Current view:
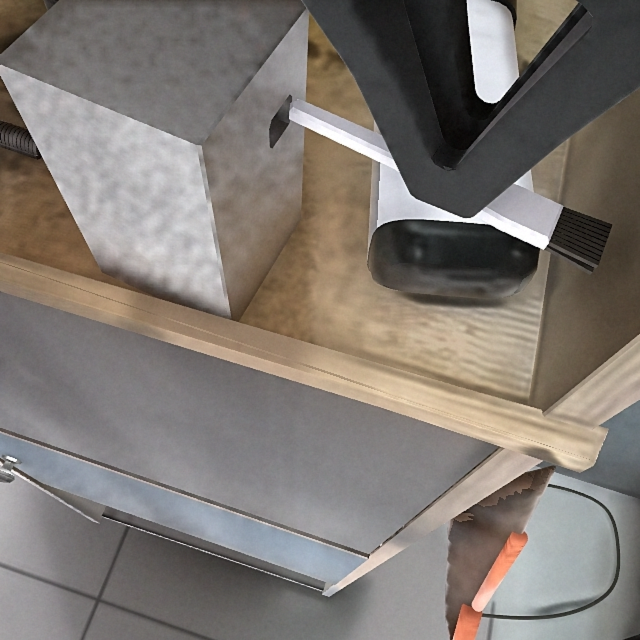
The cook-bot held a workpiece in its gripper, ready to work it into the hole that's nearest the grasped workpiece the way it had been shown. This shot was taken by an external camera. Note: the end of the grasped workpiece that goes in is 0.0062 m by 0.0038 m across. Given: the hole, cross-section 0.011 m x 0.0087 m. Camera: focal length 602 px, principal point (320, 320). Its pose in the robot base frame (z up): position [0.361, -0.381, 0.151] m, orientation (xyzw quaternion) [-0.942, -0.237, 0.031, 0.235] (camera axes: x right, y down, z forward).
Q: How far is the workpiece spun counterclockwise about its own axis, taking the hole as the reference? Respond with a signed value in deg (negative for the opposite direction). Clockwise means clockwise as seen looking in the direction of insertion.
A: -3
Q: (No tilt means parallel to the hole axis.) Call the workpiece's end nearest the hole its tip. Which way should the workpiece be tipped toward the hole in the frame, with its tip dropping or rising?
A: dropping
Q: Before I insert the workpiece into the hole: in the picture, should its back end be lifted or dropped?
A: Lifted
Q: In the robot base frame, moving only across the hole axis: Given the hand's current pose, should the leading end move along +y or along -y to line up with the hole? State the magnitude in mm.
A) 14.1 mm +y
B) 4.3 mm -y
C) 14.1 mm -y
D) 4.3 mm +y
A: B
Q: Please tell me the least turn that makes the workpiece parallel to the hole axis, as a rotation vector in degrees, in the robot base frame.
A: [0, -2, 2]
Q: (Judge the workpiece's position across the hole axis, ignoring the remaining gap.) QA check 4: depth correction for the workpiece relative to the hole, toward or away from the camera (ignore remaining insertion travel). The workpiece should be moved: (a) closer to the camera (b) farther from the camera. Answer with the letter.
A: a
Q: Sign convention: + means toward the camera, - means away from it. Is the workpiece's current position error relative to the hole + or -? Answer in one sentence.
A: The error is -.
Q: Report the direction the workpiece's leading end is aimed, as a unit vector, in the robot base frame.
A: [-1.00, 0.00, 0.03]
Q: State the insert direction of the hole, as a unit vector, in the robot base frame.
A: [-1.00, -0.04, 0.00]
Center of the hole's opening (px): (280, 121)
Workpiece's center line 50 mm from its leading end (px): (496, 200)
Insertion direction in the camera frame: [-0.90, -0.40, 0.15]
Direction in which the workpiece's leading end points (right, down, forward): [-0.88, -0.45, 0.14]
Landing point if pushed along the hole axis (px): (289, 107)
